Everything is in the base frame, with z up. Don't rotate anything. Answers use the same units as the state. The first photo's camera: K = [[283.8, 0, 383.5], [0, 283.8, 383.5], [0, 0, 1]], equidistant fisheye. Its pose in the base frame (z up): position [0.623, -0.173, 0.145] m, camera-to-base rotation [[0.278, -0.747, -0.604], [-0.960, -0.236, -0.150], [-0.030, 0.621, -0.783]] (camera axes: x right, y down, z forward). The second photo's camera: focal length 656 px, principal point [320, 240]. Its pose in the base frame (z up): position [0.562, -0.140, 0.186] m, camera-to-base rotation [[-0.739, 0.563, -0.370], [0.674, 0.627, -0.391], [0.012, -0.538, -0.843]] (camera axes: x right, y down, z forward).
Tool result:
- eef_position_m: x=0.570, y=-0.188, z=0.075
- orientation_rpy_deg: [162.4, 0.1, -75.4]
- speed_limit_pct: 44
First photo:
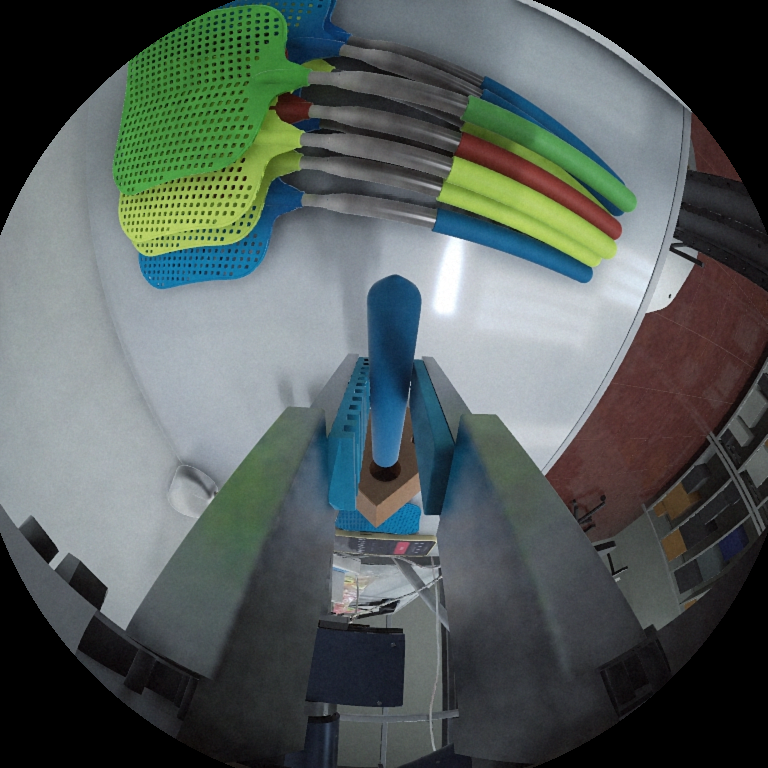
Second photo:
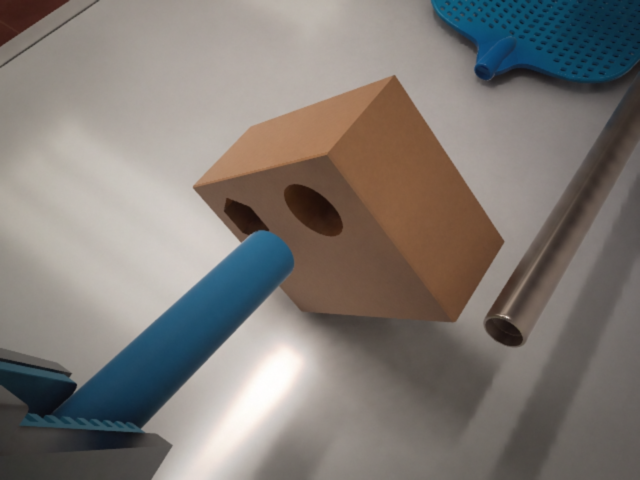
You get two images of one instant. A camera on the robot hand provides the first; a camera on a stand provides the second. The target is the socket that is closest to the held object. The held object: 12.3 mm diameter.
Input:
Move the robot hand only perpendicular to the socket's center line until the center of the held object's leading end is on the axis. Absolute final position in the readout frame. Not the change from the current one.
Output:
x=0.570, y=-0.188, z=0.071
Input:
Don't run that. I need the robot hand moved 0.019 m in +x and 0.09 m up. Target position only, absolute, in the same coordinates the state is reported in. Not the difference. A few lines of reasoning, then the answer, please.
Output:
Now at x=0.570, y=-0.188, z=0.075
Move by x=0.019, y=0.000, z=0.090
x: 0.570 + 0.019 = 0.589
y: -0.188 + 0.000 = -0.188
z: 0.075 + 0.090 = 0.165
Final answer: x=0.589, y=-0.188, z=0.165
